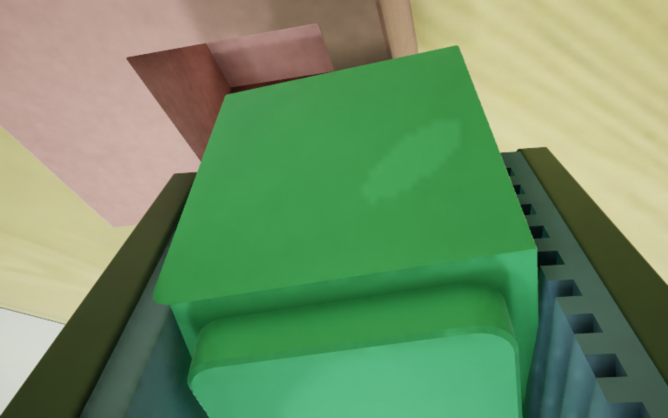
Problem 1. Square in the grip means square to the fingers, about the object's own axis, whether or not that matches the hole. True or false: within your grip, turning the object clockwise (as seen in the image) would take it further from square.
False
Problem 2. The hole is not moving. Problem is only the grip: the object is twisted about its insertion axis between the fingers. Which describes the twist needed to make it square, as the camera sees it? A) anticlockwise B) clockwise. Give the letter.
B
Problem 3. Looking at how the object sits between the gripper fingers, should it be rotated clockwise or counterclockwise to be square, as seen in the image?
Clockwise
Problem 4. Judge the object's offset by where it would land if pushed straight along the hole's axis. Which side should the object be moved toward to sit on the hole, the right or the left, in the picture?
left
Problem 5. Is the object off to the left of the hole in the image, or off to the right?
It's off to the right.
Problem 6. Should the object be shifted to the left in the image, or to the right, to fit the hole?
It should be shifted to the left.
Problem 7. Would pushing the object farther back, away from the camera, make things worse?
No
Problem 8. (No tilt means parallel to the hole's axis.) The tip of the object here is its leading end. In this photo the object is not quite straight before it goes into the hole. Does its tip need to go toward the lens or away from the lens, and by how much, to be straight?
Toward the lens, 18°
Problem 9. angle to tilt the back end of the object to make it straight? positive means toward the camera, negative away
-18°
